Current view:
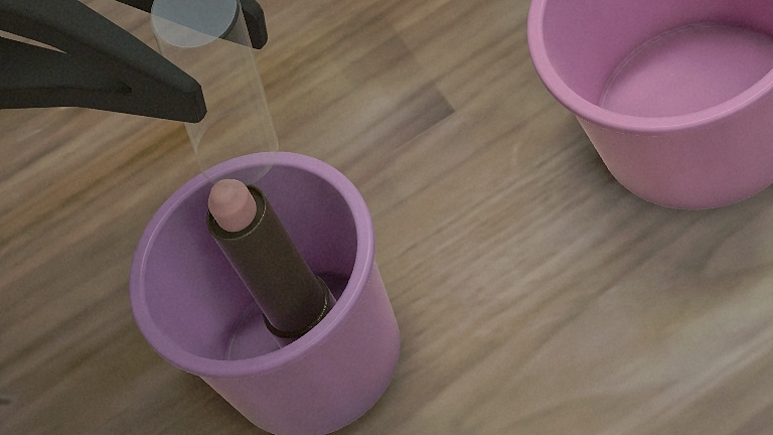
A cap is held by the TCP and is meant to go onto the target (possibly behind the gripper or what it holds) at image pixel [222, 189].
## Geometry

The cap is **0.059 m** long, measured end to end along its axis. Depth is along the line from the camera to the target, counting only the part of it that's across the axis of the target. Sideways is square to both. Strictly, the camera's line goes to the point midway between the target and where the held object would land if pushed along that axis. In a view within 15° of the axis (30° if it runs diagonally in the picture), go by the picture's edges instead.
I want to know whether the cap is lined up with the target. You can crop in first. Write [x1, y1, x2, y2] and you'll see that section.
[130, 20, 320, 210]
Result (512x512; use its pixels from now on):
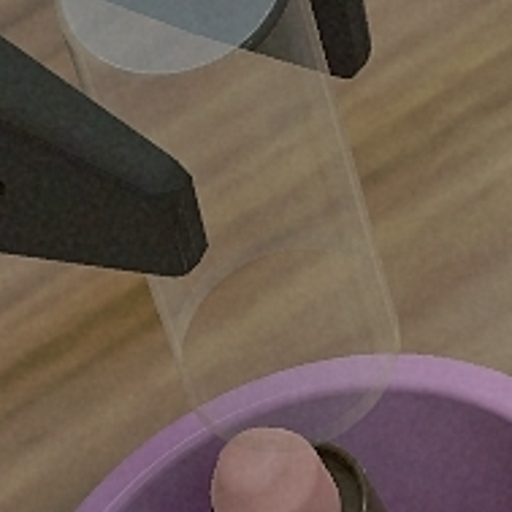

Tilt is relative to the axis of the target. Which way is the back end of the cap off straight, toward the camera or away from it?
Toward the camera, by 11°.

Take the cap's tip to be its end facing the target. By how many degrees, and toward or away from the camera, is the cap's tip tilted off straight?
11 degrees, away from the camera.

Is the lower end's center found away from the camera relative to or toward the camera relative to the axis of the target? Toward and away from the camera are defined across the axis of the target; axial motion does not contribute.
Away

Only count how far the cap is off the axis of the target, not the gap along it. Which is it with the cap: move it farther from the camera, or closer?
Move it closer to the camera, 2 mm.

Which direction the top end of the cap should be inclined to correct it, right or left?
It should be inclined to the left.

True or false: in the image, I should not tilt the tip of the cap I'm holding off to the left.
True

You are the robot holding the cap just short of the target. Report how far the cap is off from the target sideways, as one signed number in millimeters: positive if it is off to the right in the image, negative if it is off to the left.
+8 mm
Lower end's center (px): (290, 349)
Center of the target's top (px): (248, 455)
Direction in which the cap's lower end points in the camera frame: [0.09, 0.45, 0.89]
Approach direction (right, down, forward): [0.29, 0.52, 0.80]
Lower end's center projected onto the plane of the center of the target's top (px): (316, 390)
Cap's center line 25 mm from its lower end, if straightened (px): (185, 185)
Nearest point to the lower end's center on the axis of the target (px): (221, 414)
